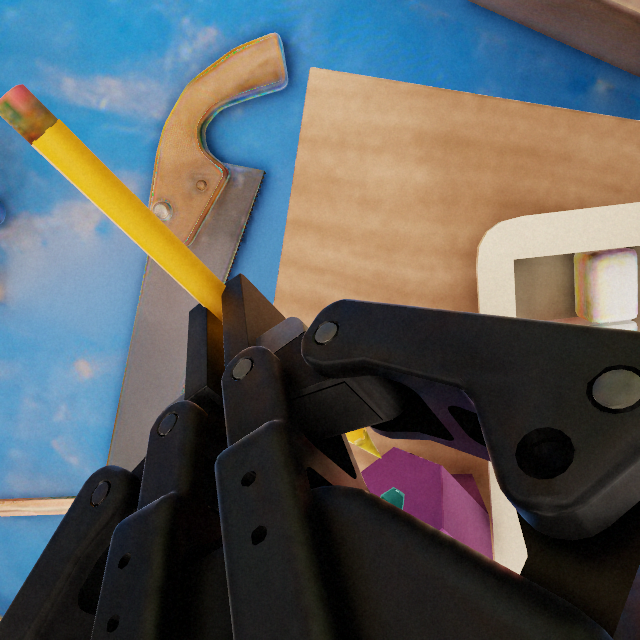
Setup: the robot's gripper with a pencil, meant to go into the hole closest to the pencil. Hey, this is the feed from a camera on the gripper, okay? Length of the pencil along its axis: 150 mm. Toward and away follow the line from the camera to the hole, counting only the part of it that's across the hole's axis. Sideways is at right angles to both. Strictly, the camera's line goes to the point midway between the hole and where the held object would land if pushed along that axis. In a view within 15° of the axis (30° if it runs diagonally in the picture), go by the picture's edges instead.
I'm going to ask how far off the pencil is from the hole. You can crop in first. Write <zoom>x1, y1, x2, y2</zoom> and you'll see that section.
<zoom>290, 400, 440, 550</zoom>
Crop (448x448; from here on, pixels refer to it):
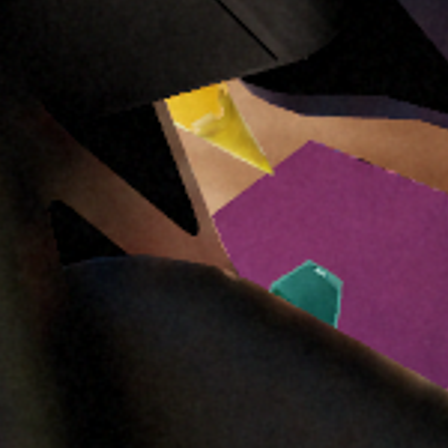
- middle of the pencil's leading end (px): (272, 173)
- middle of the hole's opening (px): (303, 305)
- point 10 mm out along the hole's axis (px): (262, 271)
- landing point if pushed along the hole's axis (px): (334, 230)
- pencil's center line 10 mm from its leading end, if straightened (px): (230, 133)
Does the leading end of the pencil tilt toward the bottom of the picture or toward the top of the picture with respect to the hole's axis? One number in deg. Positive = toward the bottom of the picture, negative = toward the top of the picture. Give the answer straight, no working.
1
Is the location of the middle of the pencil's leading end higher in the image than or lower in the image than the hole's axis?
higher
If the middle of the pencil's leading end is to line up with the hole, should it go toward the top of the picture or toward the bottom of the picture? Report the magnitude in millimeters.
9 mm down
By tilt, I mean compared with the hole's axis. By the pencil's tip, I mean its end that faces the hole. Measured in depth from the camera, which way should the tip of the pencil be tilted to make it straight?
Away from the camera
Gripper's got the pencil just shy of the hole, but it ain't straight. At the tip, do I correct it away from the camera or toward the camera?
Away
